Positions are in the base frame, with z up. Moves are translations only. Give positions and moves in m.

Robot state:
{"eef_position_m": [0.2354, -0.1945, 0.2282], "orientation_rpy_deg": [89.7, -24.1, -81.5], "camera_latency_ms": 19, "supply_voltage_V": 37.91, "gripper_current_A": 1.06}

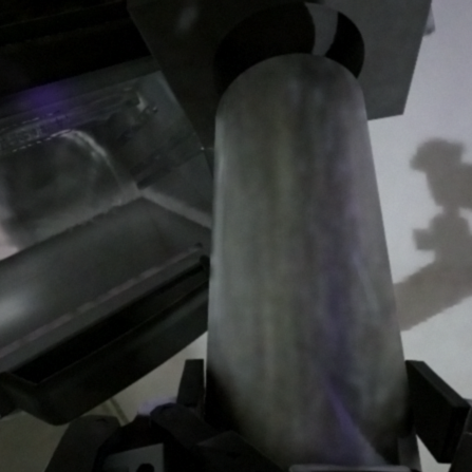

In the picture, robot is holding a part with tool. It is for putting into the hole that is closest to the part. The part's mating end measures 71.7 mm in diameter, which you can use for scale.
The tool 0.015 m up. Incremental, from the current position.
[0.0000, 0.0000, 0.0150]
